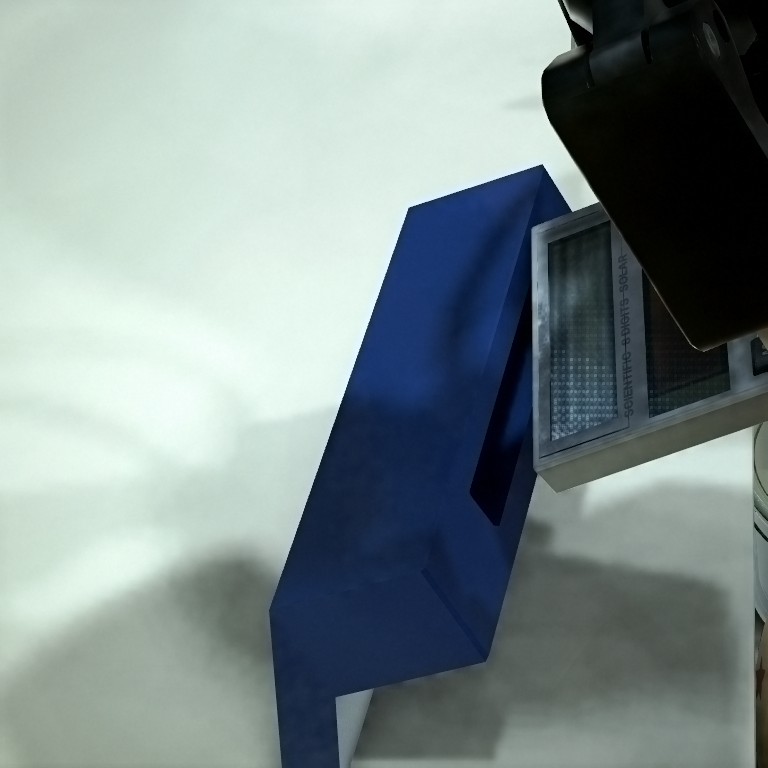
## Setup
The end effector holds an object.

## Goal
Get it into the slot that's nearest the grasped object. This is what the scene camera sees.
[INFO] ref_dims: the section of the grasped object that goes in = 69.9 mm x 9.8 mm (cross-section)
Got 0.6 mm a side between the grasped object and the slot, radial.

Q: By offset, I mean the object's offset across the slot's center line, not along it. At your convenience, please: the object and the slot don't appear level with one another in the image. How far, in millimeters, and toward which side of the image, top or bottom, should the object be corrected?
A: Toward the bottom, 4 mm

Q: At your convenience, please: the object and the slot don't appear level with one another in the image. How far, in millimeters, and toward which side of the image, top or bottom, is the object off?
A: Toward the top, 4 mm

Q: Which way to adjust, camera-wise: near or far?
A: Near.

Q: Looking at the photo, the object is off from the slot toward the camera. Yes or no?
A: No

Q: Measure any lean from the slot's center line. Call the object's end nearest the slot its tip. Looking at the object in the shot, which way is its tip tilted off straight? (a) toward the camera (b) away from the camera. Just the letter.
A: a

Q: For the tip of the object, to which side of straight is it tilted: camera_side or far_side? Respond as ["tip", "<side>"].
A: ["tip", "camera_side"]

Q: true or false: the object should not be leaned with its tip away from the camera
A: false

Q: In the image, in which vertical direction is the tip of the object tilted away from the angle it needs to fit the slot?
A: Down
